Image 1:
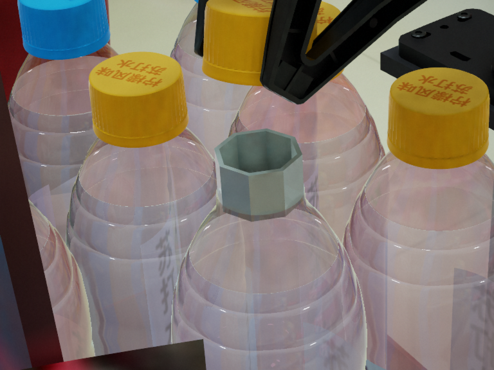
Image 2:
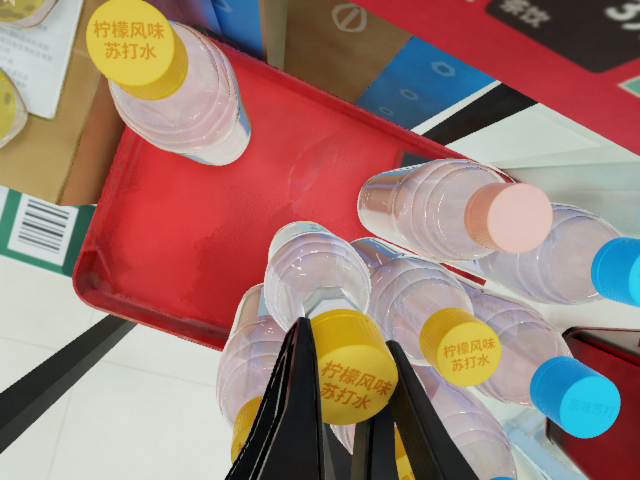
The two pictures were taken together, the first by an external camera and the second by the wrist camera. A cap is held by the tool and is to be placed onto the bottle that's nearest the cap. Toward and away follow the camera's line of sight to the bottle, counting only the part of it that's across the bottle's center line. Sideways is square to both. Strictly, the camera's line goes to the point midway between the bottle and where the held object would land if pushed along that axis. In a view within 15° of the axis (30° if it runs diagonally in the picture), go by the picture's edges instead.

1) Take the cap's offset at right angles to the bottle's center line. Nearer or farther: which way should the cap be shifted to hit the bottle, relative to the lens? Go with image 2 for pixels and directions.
Farther
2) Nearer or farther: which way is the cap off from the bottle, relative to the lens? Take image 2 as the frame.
Nearer
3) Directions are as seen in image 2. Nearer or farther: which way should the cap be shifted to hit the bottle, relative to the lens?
Farther
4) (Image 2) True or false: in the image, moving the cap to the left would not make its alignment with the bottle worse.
False
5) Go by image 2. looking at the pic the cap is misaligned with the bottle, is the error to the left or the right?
to the left
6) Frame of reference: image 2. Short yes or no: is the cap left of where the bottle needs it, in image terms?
Yes
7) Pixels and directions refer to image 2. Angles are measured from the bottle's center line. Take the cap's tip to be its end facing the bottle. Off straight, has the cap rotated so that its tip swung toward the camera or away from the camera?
Toward the camera
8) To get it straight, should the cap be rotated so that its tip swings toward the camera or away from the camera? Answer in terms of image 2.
Away from the camera
